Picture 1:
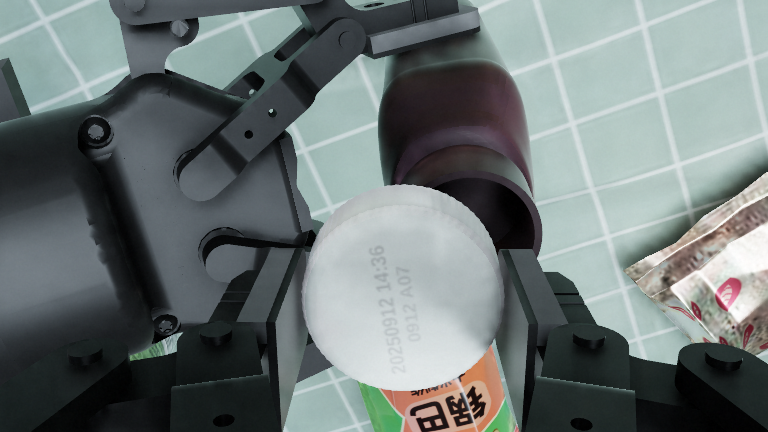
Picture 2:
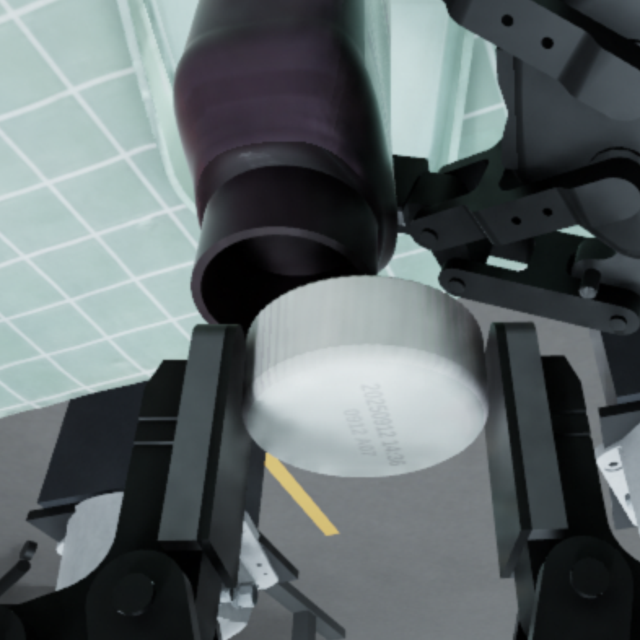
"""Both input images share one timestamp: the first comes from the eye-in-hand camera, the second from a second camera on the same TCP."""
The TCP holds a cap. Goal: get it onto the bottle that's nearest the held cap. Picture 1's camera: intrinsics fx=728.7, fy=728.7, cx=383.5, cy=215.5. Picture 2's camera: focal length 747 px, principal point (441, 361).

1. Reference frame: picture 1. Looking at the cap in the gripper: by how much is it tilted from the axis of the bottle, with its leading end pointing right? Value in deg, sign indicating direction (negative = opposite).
0
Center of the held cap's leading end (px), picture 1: (403, 274)
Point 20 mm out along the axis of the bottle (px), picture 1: (476, 281)
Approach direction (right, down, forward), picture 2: [-0.06, -0.78, 0.63]
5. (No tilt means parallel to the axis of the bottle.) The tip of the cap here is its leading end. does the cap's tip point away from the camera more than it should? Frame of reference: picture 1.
yes
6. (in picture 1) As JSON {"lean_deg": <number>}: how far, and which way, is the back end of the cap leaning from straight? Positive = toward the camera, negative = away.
{"lean_deg": 6}
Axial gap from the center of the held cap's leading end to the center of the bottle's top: 14.3 mm
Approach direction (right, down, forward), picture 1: [0.02, -0.42, 0.91]
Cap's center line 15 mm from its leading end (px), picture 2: (367, 423)
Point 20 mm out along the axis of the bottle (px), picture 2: (277, 381)
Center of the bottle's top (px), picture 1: (468, 238)
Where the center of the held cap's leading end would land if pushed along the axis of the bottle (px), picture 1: (402, 244)
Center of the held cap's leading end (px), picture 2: (366, 349)
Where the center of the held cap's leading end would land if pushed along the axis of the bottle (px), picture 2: (367, 291)
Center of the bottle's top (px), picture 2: (285, 297)
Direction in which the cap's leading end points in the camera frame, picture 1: [0.03, -0.33, 0.94]
